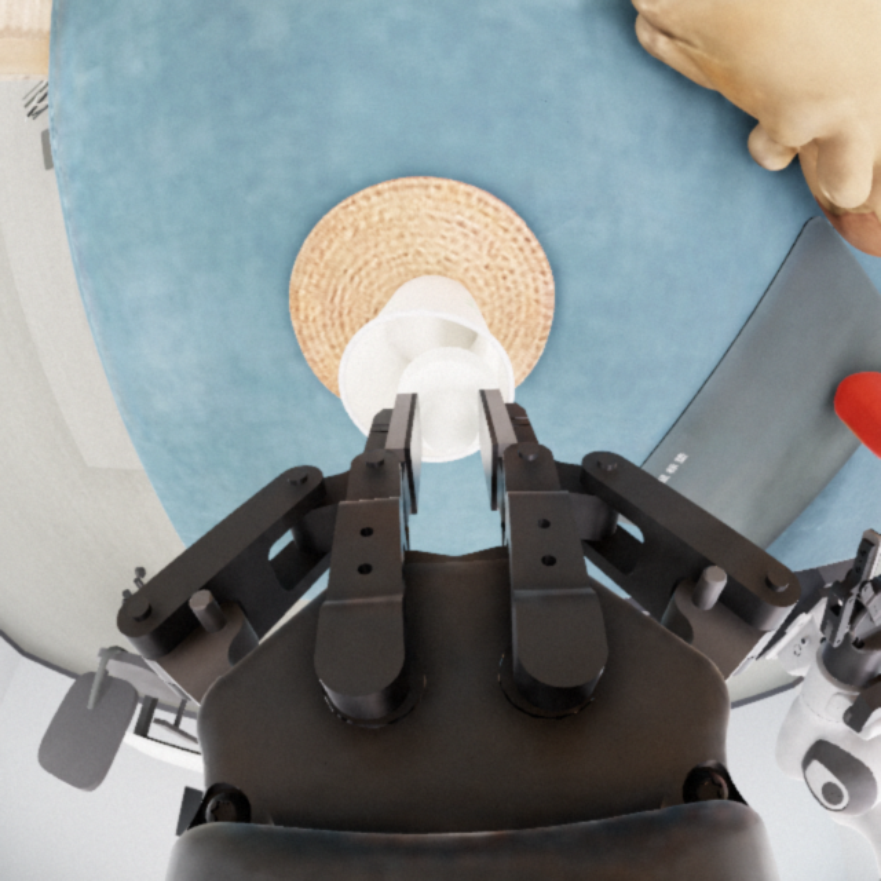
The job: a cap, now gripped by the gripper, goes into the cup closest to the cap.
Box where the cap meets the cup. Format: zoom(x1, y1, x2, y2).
zoom(260, 230, 630, 600)
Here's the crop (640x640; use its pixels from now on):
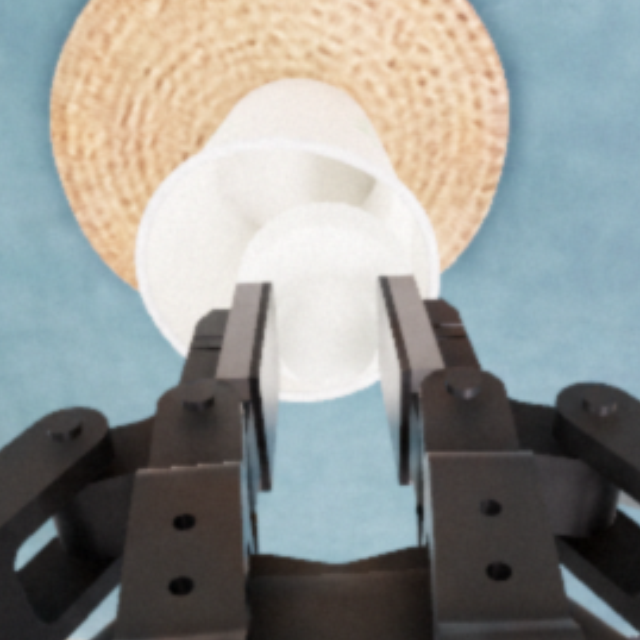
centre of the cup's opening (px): (285, 283)

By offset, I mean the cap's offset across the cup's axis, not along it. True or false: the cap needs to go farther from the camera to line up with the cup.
True

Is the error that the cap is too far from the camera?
No
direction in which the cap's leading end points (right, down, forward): [-0.01, -0.51, 0.86]
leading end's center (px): (325, 283)
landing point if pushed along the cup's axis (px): (324, 265)

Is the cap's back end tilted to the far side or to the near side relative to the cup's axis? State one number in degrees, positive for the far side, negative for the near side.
-7

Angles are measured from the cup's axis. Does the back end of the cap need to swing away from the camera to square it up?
Yes

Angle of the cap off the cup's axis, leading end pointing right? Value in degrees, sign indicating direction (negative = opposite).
0
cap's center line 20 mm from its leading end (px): (327, 325)
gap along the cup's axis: 8.5 mm
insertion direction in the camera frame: [0.00, -0.60, 0.80]
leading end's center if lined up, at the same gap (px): (284, 303)
